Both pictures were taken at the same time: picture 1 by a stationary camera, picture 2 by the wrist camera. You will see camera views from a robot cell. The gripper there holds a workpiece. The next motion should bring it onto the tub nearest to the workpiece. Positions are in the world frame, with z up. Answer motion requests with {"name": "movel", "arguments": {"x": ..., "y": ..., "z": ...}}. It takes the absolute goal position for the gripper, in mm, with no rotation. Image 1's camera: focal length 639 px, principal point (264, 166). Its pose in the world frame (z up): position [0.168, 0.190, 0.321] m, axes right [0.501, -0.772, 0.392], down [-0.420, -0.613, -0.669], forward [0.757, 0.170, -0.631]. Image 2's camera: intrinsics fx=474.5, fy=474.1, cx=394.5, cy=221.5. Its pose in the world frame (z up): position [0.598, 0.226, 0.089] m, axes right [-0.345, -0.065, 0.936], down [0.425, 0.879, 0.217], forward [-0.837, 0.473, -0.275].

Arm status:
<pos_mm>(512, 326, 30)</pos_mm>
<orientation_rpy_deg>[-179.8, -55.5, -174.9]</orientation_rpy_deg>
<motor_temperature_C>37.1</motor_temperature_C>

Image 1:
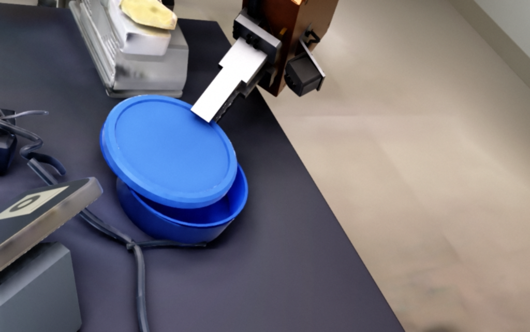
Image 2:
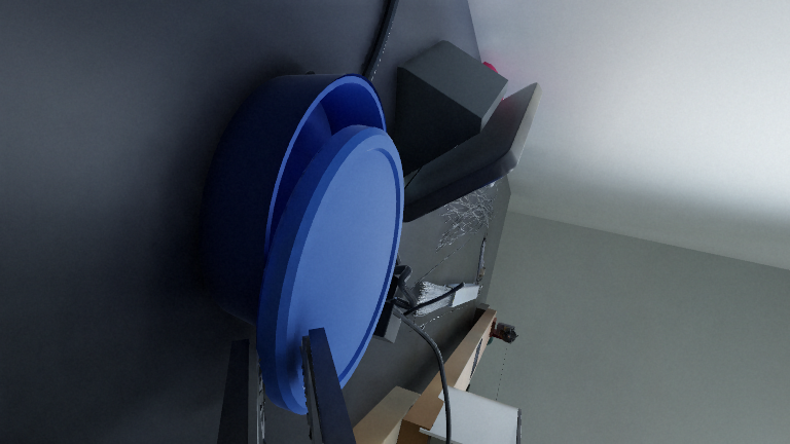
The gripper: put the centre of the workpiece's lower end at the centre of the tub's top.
{"name": "movel", "arguments": {"x": 507, "y": 307, "z": 29}}

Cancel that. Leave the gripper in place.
{"name": "movel", "arguments": {"x": 512, "y": 326, "z": 30}}

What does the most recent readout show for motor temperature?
37.1 C
